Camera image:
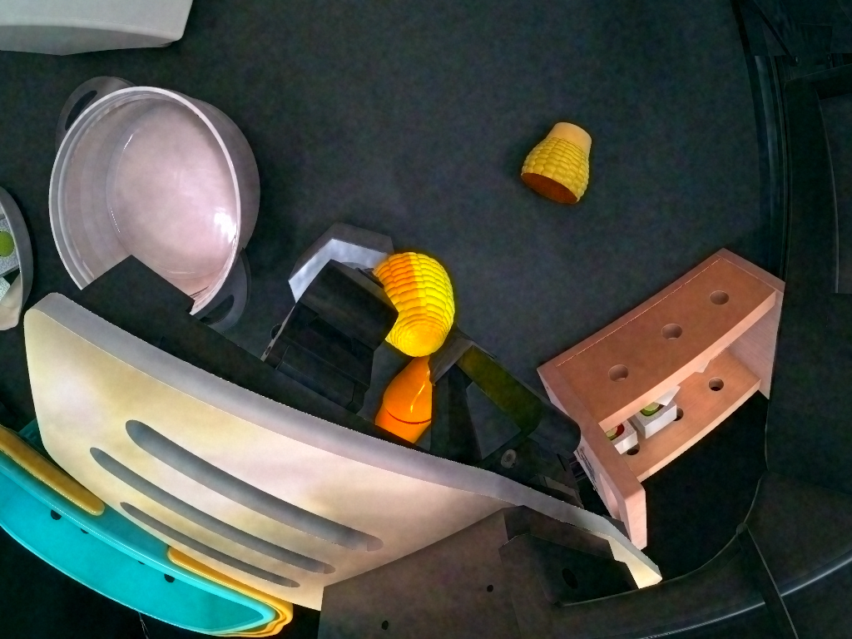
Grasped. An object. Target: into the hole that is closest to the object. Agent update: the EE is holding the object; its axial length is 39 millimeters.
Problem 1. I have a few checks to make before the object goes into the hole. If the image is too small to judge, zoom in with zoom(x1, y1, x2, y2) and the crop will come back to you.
zoom(280, 120, 580, 420)
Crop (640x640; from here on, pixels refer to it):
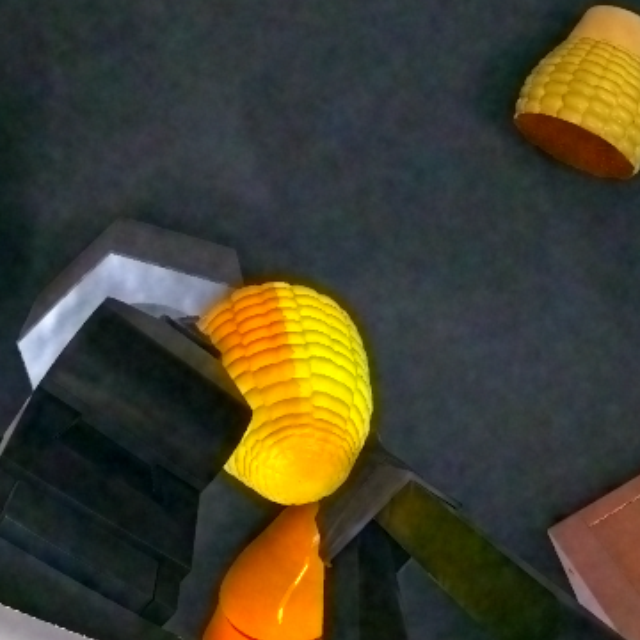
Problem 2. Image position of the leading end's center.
(272, 353)
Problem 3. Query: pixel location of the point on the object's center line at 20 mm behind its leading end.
(287, 411)
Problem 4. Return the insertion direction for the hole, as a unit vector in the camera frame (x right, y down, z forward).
[-0.16, -0.48, 0.86]
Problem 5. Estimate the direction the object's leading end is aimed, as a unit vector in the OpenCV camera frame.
[-0.18, -0.63, 0.75]
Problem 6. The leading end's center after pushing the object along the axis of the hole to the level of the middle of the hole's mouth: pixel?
(262, 317)
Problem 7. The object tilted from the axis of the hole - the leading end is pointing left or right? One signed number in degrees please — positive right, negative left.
-1
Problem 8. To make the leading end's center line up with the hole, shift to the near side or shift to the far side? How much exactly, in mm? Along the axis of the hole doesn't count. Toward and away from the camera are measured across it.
far side, 12.7 mm
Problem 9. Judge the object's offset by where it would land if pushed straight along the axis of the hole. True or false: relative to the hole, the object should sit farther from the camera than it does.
True
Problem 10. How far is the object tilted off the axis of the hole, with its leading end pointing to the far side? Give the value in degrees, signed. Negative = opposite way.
-11
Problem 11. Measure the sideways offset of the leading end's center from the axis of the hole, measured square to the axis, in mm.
31.9 mm
